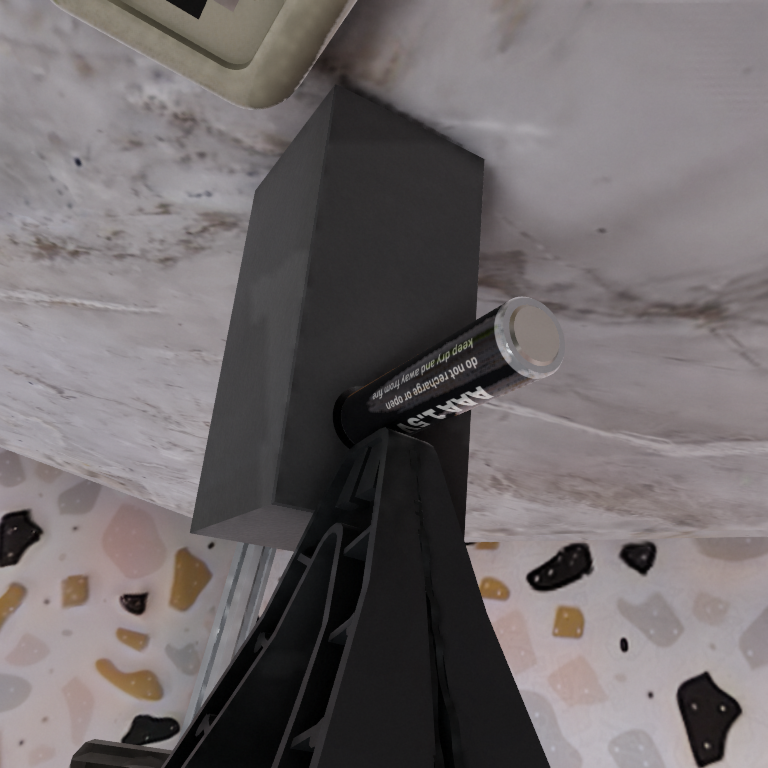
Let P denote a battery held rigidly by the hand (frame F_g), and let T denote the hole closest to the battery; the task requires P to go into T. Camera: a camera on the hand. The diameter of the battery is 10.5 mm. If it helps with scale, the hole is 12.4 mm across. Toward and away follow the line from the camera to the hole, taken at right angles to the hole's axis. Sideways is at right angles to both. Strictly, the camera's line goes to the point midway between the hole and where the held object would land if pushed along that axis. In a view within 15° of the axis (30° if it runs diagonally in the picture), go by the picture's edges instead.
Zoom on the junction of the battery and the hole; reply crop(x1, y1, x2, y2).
crop(220, 290, 490, 560)
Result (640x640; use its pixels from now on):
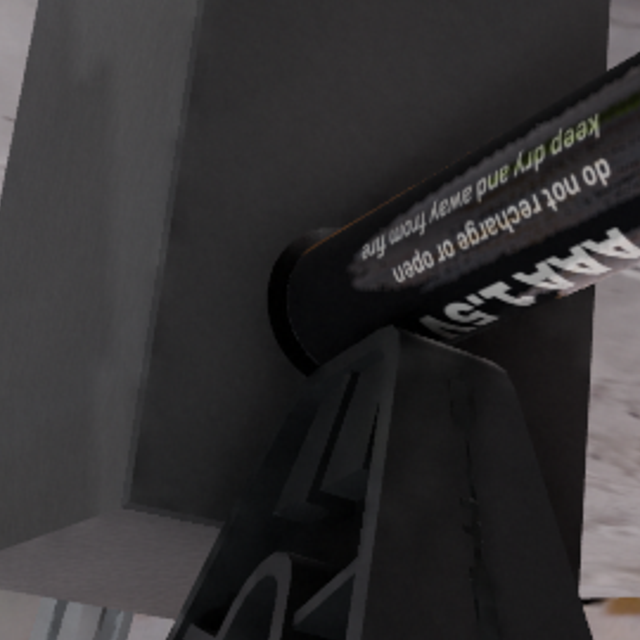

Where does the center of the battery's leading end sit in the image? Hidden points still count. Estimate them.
[339, 314]

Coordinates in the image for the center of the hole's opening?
[342, 308]

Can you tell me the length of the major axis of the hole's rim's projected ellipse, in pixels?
168 px

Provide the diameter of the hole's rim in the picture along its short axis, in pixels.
141 px

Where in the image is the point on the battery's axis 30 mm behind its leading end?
[583, 189]

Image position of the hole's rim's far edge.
[404, 279]

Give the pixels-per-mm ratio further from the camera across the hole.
11.4

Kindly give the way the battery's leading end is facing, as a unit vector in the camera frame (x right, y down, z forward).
[-0.50, 0.29, 0.82]

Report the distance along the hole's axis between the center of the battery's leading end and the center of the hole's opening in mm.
1.8 mm

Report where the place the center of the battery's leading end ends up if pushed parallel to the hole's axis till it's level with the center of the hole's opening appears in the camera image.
[327, 319]

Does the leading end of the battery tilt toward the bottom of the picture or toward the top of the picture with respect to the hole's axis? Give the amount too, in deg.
down, 1 deg

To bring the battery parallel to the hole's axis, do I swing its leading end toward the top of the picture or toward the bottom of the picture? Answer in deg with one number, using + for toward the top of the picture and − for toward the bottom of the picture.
1

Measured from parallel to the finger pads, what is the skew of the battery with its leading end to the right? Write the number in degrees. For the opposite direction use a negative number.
-1

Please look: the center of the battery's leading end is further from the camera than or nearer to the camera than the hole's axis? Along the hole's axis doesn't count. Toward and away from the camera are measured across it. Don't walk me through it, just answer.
nearer

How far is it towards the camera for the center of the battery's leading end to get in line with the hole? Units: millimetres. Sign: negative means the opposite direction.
-1.6

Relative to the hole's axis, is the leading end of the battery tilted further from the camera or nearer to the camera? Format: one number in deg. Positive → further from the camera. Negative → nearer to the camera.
0
